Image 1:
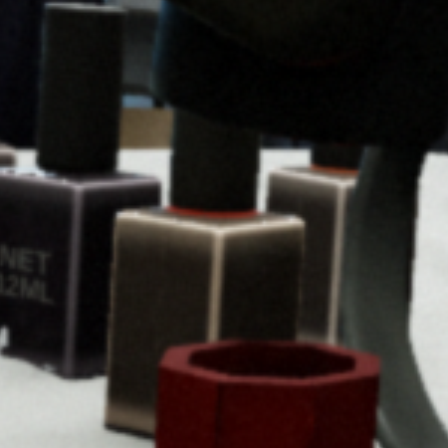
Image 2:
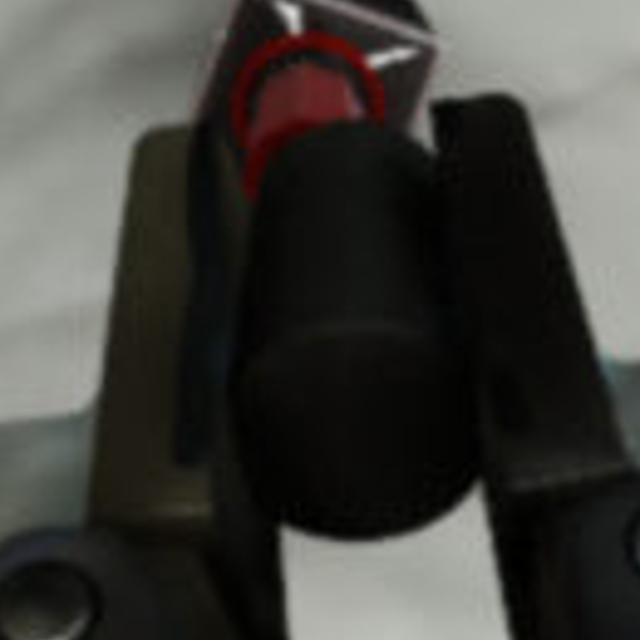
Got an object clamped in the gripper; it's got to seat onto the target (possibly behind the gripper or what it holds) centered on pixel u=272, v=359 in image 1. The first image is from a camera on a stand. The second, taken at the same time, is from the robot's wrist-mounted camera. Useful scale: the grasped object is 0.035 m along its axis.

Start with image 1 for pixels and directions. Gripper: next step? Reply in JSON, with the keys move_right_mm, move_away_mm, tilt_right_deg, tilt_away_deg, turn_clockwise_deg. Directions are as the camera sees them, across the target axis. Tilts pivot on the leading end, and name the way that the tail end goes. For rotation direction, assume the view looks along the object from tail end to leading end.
{"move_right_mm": -0.6, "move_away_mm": -3.9, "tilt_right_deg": -5, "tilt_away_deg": 6, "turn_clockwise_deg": 0}
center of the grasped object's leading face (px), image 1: (300,112)
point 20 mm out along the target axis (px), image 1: (295,8)
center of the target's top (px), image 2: (307,181)
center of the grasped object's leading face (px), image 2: (353,209)
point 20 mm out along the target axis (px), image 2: (311,248)
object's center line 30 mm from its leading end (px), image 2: (355,399)
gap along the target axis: 13.9 mm
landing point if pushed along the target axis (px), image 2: (346,166)
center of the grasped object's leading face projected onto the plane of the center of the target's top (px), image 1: (284,347)
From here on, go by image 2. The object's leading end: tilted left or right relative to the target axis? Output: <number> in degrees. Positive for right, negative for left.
3
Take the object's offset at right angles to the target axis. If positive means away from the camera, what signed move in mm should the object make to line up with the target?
+1.1 mm
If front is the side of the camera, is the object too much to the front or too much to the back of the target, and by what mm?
Too much to the front, 1.1 mm.
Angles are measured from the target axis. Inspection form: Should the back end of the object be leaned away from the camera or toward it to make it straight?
The back end should be leaned 7° toward the camera.
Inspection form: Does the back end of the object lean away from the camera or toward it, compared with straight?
The back end leans 7° away from the camera.
